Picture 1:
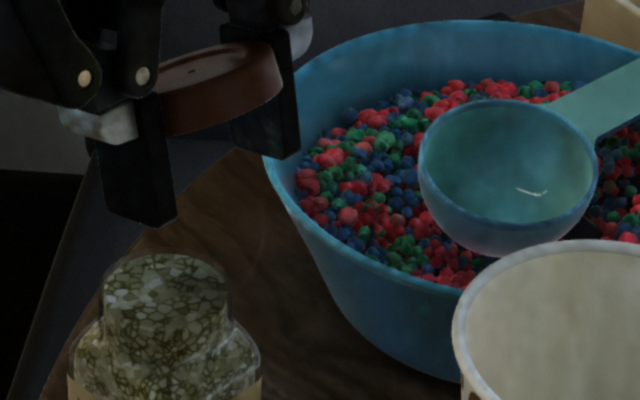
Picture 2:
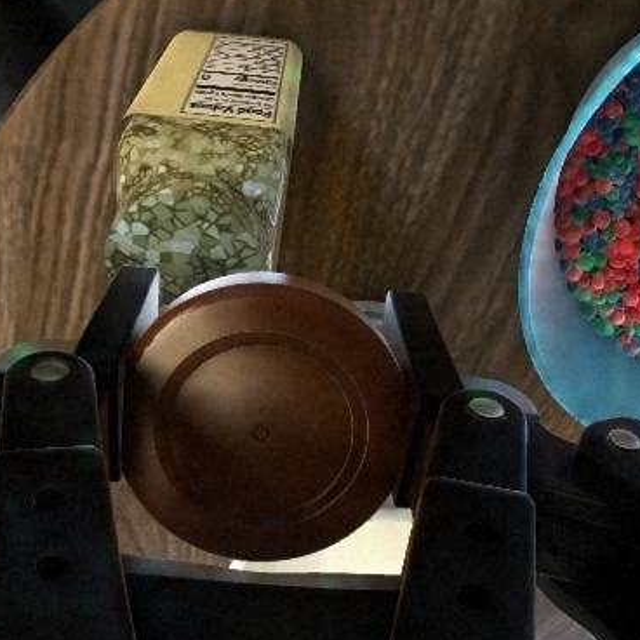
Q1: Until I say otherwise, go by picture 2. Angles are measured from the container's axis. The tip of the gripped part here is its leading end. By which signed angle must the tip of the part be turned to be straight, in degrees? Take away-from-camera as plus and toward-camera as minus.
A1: -26.4°
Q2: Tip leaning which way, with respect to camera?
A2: Away from the camera.
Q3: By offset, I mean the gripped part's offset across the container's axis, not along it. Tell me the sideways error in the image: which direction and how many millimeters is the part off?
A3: Right, 20.1 mm
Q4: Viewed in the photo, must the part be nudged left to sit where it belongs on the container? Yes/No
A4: Yes
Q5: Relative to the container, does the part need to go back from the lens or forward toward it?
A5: Back from the lens, 9.2 mm.
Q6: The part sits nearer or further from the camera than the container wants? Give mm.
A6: Nearer, 9.2 mm.
